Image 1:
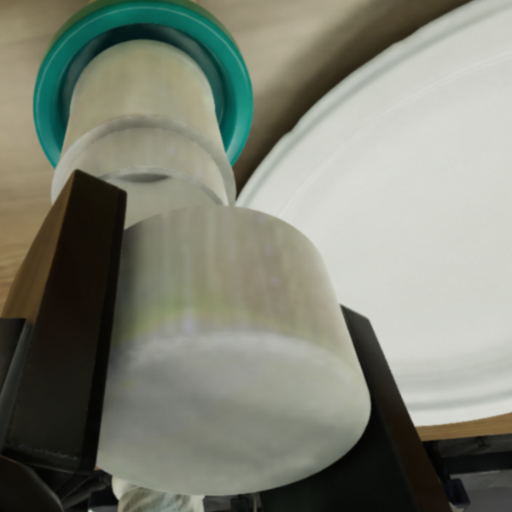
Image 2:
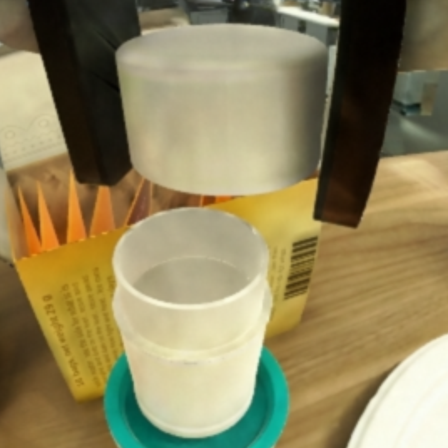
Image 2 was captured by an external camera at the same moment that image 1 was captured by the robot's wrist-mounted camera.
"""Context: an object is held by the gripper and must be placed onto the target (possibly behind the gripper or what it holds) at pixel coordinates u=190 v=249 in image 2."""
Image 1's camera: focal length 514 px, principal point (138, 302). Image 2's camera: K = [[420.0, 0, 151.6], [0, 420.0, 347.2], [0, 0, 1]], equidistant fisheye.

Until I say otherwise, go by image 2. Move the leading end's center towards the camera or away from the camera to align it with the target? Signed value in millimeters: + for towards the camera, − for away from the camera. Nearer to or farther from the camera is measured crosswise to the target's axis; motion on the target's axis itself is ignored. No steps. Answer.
6.2
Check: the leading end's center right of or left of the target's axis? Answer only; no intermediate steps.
right
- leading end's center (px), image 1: (202, 304)
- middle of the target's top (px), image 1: (143, 245)
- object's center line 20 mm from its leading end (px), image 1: (214, 438)
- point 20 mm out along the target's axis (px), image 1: (143, 338)
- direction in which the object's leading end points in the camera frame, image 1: [0.02, -0.71, 0.70]
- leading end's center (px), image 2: (225, 148)
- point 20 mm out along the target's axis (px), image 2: (184, 154)
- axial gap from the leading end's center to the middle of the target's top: 18.0 mm
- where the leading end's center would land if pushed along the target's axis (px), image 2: (225, 230)
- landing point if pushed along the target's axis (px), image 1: (193, 223)
